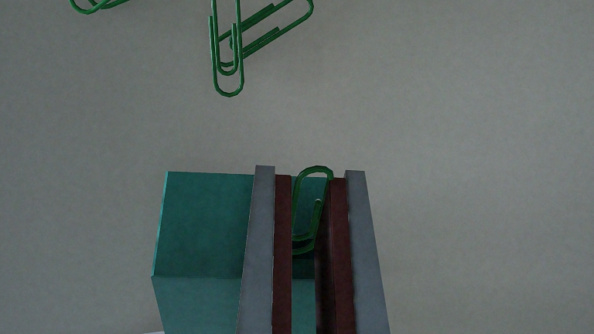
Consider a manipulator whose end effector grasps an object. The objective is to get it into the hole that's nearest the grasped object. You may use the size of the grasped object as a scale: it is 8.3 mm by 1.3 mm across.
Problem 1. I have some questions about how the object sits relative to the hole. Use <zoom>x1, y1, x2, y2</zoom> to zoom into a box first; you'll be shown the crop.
<zoom>250, 190, 380, 320</zoom>
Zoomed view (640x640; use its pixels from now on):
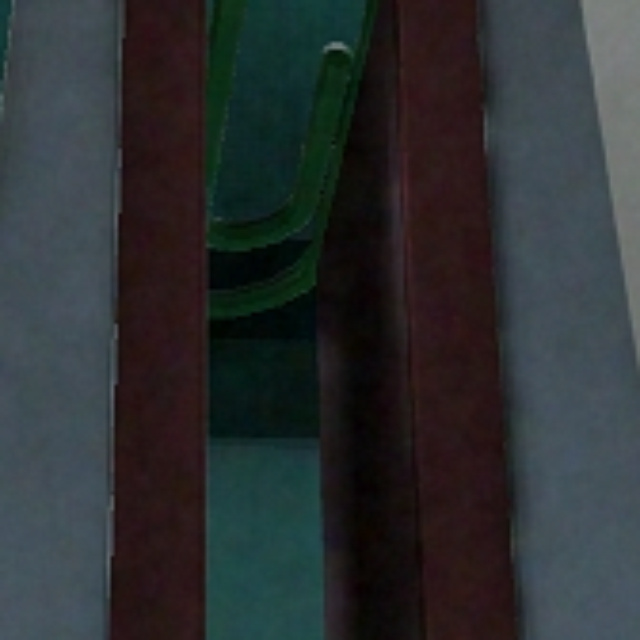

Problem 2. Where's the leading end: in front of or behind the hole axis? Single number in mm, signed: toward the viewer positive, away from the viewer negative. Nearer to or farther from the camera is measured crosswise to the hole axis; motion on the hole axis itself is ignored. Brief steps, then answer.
Leading end at (232, 310), hole at (228, 287)
Gap along the axis ≈ 1.1 mm
Pushed straight in, it lands at (230, 323)
Its miss has a component of 35.1 px toward the viewer
Scale that way ≈ 20.32 px/mm
Offset = 35.1 / 20.32 = 1.7 mm
Answer: 1.7

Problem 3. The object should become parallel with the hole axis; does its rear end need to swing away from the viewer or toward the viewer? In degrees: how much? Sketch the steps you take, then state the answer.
If it were straight, the object would be seen about 29° from end-on
It's seen about 30° from end-on
Its rear end leans 30 - 29 = 1° away from the viewer, so its leading end points toward the viewer
Answer: 1° toward

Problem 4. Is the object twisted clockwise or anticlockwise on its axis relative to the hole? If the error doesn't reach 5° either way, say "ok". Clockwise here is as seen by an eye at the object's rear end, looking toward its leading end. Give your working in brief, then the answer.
Across its leading end, its midline runs from (164, 319) to (300, 301)
Matched to the hole, that would run from (163, 308) to (302, 312)
So it's rolled about 11° anticlockwise
Answer: anticlockwise

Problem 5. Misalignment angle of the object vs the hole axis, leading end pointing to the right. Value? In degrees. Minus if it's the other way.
0

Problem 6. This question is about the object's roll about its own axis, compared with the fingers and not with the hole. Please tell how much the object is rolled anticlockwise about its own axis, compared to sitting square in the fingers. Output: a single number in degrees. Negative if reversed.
11

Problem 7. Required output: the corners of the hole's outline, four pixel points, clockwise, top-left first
(92, 233), (362, 241), (366, 342), (90, 334)

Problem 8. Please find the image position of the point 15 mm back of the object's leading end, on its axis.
(269, 119)

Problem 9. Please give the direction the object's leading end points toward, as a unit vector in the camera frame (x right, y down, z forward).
[-0.10, 0.61, 0.79]

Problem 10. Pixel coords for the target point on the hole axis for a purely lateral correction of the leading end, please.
(230, 274)
